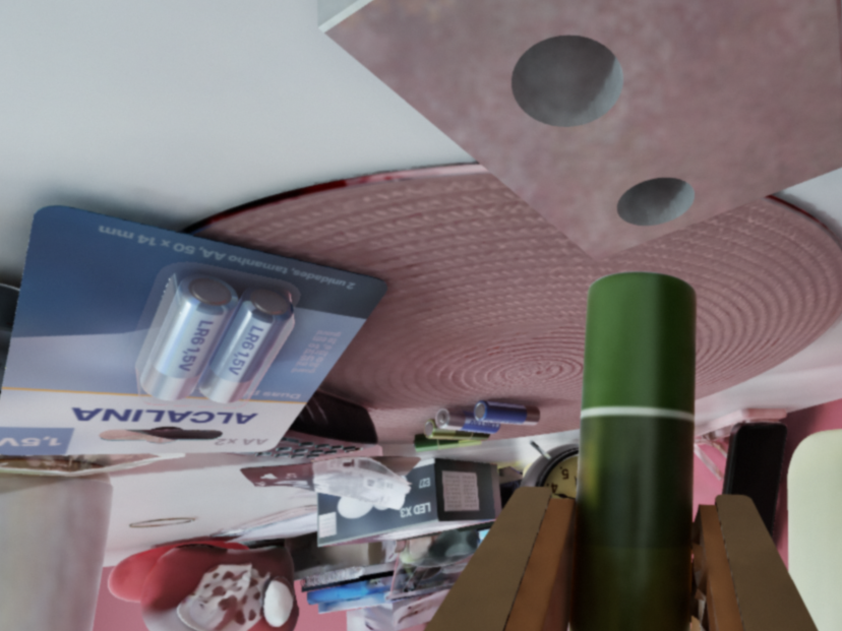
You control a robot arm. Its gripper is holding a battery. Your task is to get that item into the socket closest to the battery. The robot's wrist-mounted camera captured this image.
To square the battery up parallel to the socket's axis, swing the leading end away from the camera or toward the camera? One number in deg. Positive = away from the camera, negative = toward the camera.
5
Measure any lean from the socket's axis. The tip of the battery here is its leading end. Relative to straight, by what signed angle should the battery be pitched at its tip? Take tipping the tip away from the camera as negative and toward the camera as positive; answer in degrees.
-5°
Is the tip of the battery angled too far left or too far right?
Too far right
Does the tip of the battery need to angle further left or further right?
Further left
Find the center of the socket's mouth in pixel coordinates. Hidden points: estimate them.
(568, 85)
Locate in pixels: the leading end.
(642, 280)
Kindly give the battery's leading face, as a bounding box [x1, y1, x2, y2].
[592, 259, 693, 297]
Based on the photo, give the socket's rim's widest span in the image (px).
112 px
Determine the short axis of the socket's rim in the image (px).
91 px
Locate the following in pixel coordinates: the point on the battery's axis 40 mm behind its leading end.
(630, 602)
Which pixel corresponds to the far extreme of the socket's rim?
(577, 125)
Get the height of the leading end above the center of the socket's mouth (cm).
3.3 cm
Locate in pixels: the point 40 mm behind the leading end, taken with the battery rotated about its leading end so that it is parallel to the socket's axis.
(704, 602)
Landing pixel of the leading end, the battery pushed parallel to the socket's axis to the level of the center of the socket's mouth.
(604, 80)
